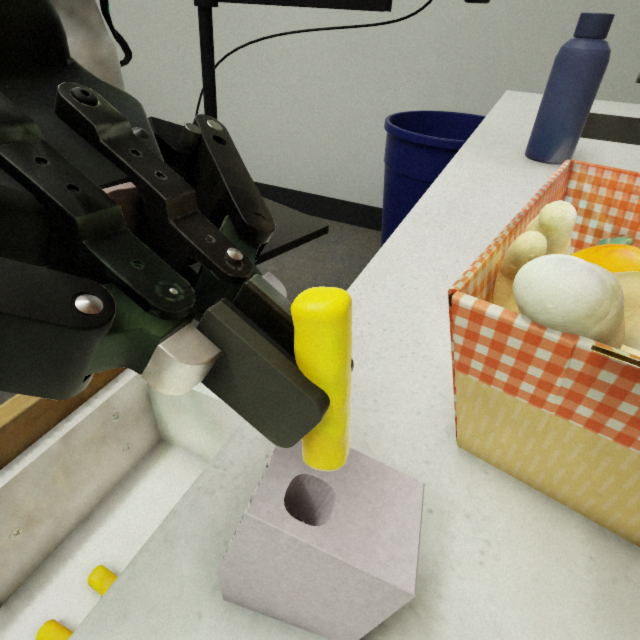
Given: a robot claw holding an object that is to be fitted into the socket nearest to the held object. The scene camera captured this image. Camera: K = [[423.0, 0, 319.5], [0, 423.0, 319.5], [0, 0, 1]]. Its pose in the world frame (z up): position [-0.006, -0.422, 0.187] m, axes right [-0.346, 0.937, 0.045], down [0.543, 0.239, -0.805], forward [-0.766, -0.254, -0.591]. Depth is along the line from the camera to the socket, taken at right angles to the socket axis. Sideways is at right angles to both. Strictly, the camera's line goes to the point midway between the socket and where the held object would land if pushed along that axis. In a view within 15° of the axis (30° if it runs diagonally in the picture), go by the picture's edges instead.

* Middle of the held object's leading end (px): [327, 457]
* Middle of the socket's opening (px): [310, 499]
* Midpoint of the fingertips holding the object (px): [318, 406]
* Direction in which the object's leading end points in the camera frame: [0.03, 0.85, 0.52]
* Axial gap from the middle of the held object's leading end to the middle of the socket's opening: 22.4 mm
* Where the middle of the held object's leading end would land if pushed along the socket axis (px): [302, 496]
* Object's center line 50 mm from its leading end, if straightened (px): [405, 331]

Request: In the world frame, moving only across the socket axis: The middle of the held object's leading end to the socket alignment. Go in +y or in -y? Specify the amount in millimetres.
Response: +y, 2.5 mm

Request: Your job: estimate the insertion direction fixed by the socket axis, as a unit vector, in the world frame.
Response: [0.07, -0.28, -0.96]

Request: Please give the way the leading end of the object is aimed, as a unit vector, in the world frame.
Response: [0.05, 0.10, -0.99]

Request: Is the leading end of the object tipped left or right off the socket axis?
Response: Right

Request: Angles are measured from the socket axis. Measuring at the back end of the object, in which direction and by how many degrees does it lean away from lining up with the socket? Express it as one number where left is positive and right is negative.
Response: +22°
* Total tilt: 22 degrees
